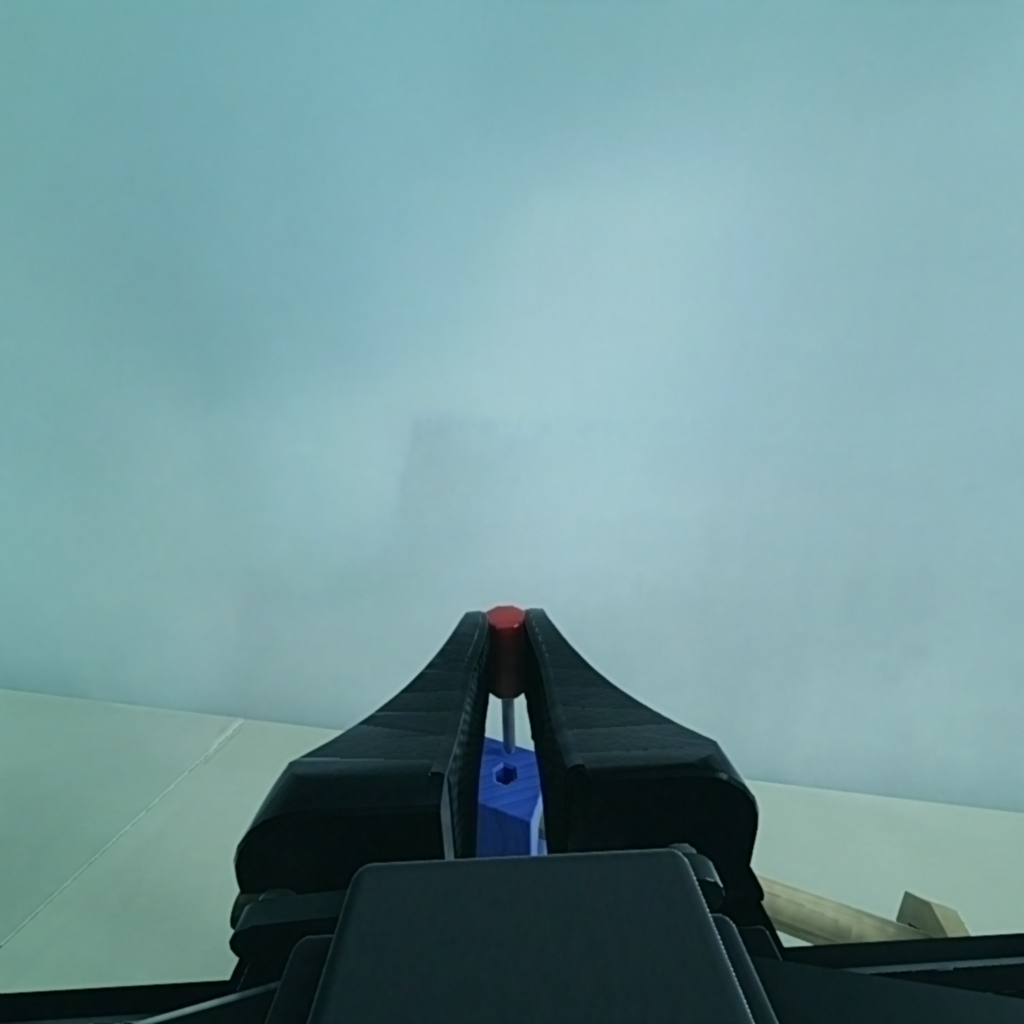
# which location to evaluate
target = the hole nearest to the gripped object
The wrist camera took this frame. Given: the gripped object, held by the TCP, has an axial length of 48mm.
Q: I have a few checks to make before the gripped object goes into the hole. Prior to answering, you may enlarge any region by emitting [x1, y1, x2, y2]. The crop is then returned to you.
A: [440, 680, 590, 830]
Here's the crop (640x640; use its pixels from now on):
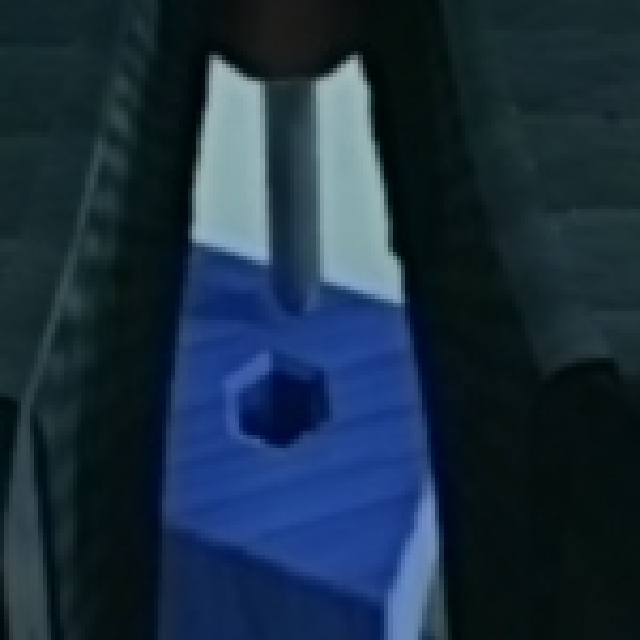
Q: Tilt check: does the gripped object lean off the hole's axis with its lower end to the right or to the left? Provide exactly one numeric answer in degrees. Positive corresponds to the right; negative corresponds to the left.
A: 1
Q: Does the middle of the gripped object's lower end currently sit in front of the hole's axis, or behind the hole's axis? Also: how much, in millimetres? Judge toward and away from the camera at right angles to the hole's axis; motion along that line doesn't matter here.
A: 6.5 mm behind
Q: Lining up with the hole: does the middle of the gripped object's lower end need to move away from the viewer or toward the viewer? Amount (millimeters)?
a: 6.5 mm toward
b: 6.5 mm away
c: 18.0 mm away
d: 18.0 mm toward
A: a
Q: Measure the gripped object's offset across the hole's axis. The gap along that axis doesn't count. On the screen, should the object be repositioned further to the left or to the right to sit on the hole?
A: It should be repositioned further to the left.
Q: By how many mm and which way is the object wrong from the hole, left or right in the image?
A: 1.5 mm right
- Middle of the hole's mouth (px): (277, 399)
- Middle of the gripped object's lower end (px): (296, 306)
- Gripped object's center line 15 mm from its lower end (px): (291, 135)
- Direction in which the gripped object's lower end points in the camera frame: [0.03, 0.97, 0.23]
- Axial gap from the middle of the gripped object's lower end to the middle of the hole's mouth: 1.2 mm
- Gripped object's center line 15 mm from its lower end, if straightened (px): (293, 137)
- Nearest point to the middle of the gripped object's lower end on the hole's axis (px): (277, 385)
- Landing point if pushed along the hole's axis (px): (296, 320)
